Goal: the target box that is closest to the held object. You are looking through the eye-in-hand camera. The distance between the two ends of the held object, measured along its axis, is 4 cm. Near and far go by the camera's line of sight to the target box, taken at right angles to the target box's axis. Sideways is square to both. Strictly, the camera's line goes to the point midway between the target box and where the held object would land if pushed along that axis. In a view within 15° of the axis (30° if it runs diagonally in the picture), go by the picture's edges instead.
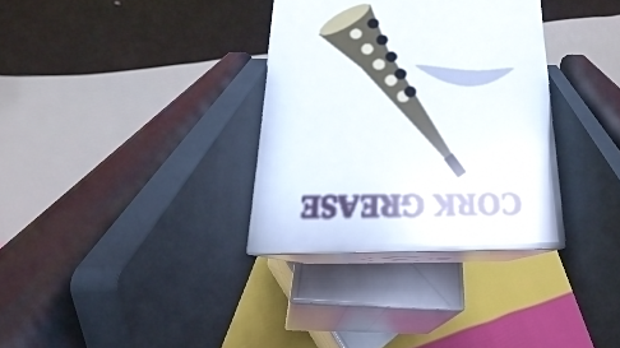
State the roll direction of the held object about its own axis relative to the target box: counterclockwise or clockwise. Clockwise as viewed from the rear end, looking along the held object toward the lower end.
Counterclockwise
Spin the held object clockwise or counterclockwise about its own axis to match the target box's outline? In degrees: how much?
2.2 degrees clockwise
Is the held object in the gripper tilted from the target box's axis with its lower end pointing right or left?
Right
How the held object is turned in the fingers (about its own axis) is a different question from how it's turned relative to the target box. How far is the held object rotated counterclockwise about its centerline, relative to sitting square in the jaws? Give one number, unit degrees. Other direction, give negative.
0.3
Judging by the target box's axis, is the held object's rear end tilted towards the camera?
Yes
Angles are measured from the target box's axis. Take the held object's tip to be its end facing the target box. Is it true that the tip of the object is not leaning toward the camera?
Yes
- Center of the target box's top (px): (385, 209)
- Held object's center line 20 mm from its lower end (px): (408, 134)
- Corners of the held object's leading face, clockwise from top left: (318, 72), (496, 72), (510, 261), (303, 264)
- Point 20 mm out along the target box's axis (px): (403, 176)
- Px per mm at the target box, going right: 4.0
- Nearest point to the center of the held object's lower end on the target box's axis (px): (411, 161)
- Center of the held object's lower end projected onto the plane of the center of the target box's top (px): (382, 208)
